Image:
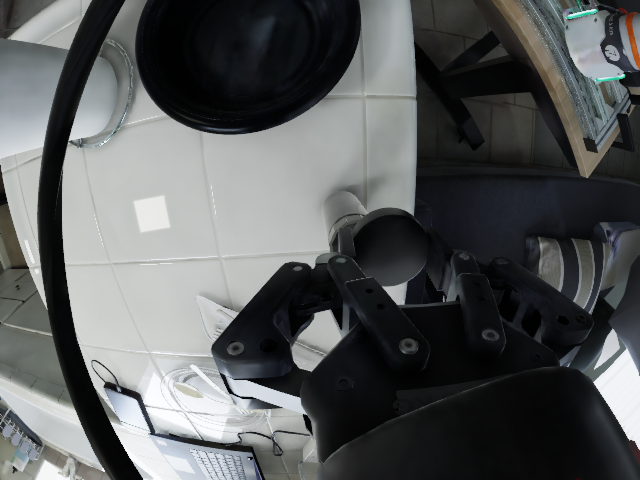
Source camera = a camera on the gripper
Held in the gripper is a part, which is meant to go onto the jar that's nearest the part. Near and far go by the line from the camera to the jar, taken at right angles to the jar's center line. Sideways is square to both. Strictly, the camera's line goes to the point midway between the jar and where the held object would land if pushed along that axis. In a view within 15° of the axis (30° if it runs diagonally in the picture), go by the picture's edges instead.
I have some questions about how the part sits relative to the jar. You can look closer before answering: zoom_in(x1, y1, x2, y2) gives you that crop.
zoom_in(290, 150, 440, 300)
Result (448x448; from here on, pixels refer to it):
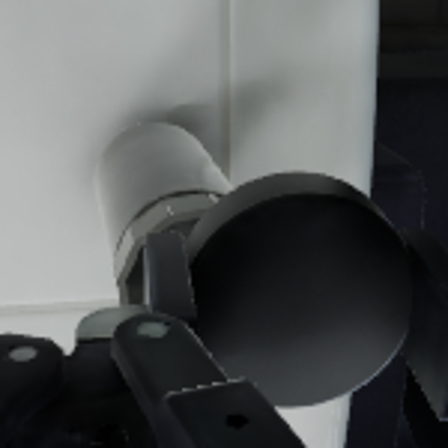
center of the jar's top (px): (201, 288)
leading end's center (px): (290, 279)
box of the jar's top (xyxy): [117, 207, 282, 362]
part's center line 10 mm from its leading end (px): (299, 303)
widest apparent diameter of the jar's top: 168 px
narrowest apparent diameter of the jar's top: 150 px
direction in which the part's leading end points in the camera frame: [0.04, -0.44, 0.90]
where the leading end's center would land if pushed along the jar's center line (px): (255, 229)
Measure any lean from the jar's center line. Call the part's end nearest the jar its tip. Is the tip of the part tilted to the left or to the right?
The tip is tilted to the right.
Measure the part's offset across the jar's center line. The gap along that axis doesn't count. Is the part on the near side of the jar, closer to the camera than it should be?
Yes
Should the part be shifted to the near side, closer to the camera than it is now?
No
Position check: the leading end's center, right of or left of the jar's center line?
right
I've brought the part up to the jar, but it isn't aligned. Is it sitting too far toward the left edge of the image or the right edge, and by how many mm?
The right edge, 17.6 mm
